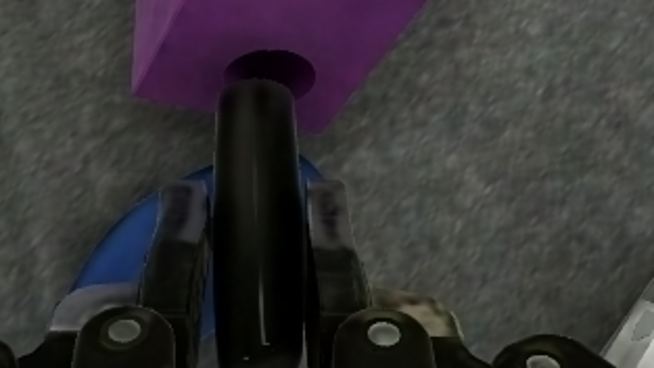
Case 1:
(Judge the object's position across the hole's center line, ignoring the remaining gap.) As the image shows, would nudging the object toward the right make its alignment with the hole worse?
No
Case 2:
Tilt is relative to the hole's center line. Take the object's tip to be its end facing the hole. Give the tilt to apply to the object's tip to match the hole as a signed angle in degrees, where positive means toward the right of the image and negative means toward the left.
-2°
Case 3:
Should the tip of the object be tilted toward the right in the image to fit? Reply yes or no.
no
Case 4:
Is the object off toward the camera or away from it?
toward
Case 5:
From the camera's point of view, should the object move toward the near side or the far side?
Toward the far side.
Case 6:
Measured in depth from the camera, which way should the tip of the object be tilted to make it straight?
Away from the camera
